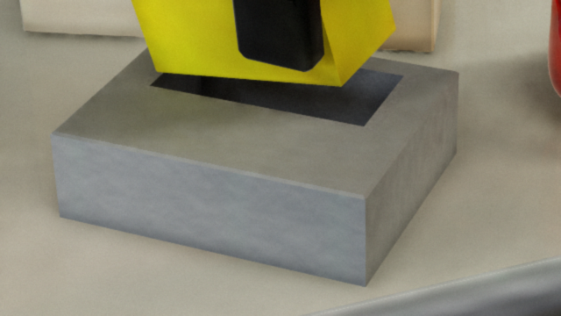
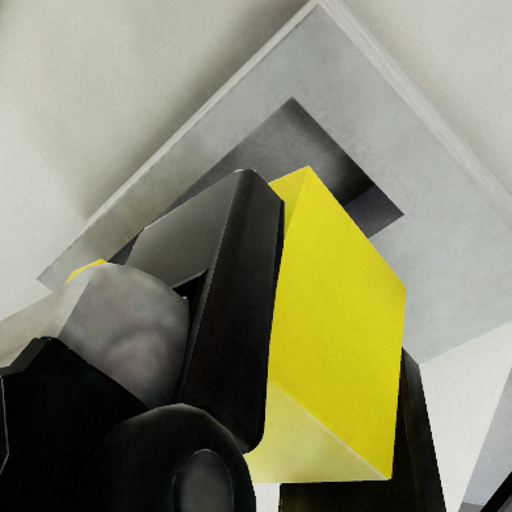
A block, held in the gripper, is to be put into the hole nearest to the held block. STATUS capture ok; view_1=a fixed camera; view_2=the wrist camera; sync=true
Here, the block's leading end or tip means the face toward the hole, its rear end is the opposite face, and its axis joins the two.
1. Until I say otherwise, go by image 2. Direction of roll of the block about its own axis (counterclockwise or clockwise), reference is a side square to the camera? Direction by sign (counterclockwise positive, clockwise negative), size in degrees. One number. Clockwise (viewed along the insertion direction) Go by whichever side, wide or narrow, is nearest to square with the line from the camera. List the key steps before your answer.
Across its leading end, its midline runs from (169, 226) to (265, 321)
Square to the camera, that would run from (149, 248) to (290, 304)
So it's rolled about 35° clockwise
=> -35
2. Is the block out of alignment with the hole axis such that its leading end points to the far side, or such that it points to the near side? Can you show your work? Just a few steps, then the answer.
Leading end at (220, 276)
10 mm back along its center line: (202, 319)
If it were straight, that would be at (206, 311)
The difference has a component of 10.0 px to the far side
At about 4.27 px/mm, that's 10.0 / 4.27 = 2.3 mm
Its rear end leans asin(2.3 / 10) = 13° that way, so its leading end points to the near side
=> near side
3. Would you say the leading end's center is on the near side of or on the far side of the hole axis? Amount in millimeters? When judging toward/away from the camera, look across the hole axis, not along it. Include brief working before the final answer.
Image 2: leading end at (220, 276), hole at (230, 249)
Image 1: leading end at (274, 52), hole at (276, 80)
Let g be the gap along the axis, d the offset away from image 2's camera, and s the offset to the right in image 2
s ≈ 0.1 mm
In image 2 it looks 5.5 mm out along the axis: 0.59 g + 0.8 d = 5.5
In image 1 it looks 7.6 mm out along the axis: 0.88 g - 0.01 d - 0.47 s = 7.6
Solving: g = 8.7 mm, d = 0.5 mm
=> 0.5 mm to the far side
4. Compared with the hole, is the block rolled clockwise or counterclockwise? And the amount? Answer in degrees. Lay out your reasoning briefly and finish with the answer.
Across its leading end, its midline runs from (169, 226) to (265, 321)
Matched to the hole, that would run from (161, 230) to (273, 318)
So it's rolled about 9° clockwise
=> 9° clockwise
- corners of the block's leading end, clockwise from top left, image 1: (156, 72), (214, 20), (397, 30), (342, 87)
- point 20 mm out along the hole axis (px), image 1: (274, 13)
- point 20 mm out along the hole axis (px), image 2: (204, 314)
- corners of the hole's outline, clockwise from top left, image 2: (89, 276), (292, 95), (404, 214), (186, 358)
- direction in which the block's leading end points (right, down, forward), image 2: [0.27, -0.66, 0.70]
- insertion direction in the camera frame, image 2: [0.20, -0.49, 0.85]
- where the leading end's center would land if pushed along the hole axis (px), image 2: (230, 250)
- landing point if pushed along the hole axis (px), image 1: (275, 80)
